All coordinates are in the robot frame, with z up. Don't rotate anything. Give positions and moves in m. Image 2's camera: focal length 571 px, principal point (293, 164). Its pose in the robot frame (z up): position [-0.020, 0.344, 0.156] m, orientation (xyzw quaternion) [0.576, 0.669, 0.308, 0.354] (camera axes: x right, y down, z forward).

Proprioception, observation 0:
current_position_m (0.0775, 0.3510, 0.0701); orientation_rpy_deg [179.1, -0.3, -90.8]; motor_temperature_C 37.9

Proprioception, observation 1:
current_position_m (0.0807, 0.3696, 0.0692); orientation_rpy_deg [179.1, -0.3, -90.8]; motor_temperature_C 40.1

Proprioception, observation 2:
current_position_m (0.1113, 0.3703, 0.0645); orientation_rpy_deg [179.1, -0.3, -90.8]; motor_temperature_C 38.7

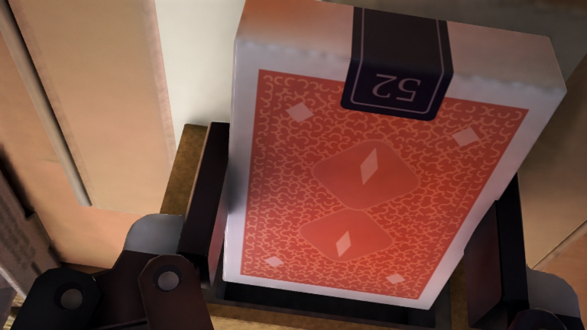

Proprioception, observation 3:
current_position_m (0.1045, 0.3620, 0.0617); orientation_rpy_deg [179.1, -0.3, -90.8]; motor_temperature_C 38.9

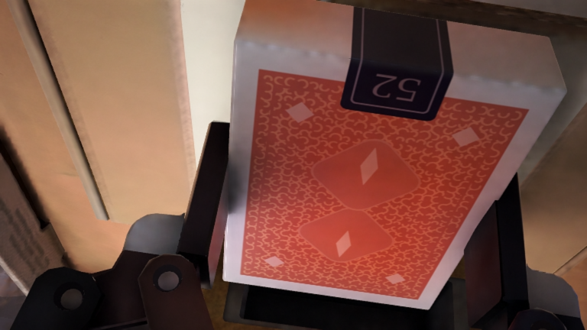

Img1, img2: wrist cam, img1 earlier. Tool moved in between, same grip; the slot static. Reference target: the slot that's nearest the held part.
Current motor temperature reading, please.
38.9 C

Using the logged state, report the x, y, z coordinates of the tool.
(0.1045, 0.3620, 0.0617)

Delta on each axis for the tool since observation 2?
(-0.0068, -0.0083, -0.0028)

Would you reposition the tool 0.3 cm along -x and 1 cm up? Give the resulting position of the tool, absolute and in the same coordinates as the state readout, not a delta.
(0.1015, 0.3620, 0.0717)
